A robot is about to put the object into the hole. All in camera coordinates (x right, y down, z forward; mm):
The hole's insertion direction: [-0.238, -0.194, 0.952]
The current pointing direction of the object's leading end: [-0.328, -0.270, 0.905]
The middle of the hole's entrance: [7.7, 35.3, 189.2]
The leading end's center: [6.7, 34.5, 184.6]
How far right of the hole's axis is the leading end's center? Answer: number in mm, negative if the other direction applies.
-2.0
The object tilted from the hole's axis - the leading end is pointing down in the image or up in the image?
Up
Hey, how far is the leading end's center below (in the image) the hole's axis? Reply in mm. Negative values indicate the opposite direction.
-1.7
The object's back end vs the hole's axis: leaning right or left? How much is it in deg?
Right, 5 degrees
